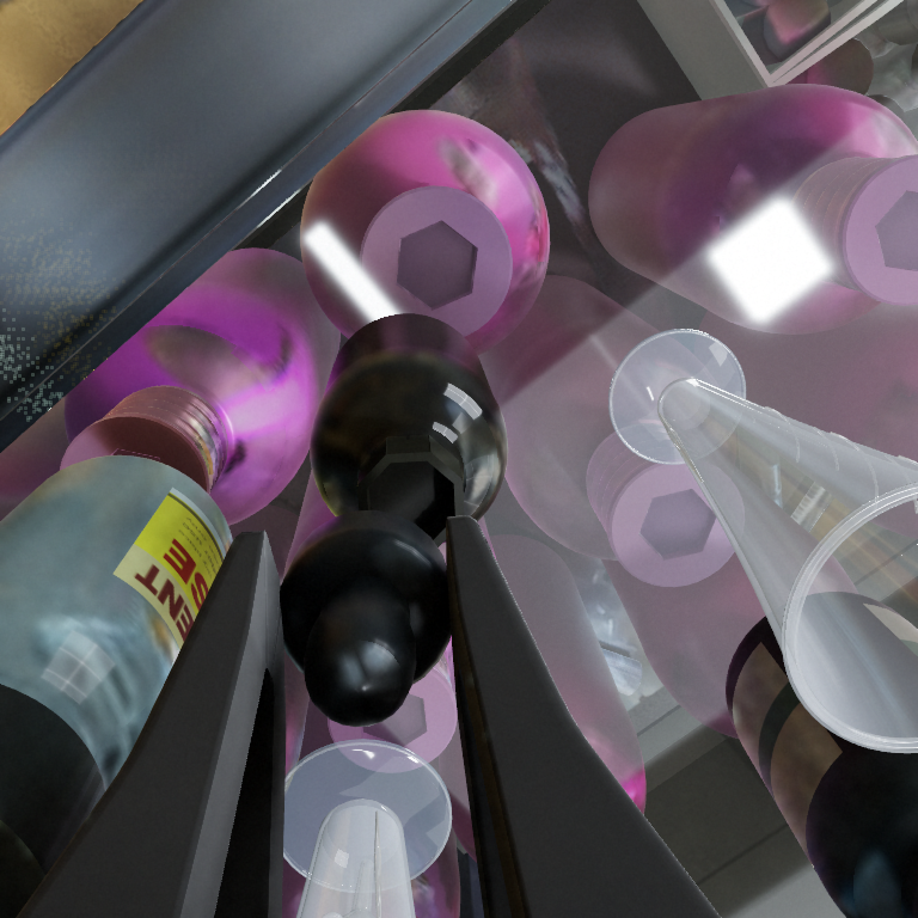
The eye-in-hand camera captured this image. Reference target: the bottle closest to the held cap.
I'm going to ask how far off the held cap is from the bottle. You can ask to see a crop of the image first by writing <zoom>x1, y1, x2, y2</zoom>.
<zoom>160, 390, 650, 880</zoom>
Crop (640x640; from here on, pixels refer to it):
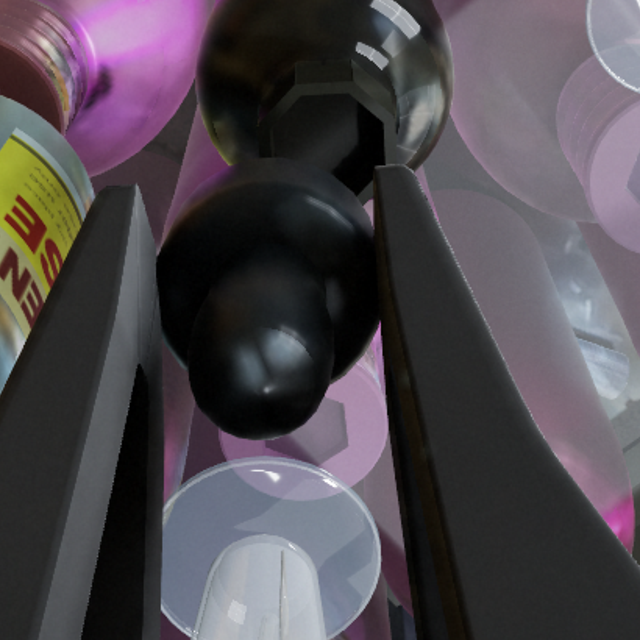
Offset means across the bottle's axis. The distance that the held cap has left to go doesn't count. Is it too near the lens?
No
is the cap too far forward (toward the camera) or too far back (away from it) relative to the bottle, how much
too far back, 5.6 mm
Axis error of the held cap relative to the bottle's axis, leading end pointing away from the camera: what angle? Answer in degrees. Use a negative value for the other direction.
8.8
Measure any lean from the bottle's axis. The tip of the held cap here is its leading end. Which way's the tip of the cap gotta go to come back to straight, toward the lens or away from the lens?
Toward
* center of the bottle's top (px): (327, 147)
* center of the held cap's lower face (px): (272, 258)
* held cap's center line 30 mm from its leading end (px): (260, 368)
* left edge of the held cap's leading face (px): (165, 256)
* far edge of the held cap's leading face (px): (270, 360)
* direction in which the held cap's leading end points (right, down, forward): [-0.06, -0.16, 0.99]
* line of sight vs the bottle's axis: 20.4°
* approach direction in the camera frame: [-0.06, -0.30, 0.95]
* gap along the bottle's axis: 18.3 mm
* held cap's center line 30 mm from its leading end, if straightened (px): (260, 420)
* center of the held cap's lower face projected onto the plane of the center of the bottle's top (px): (277, 191)
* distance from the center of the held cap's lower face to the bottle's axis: 8.0 mm
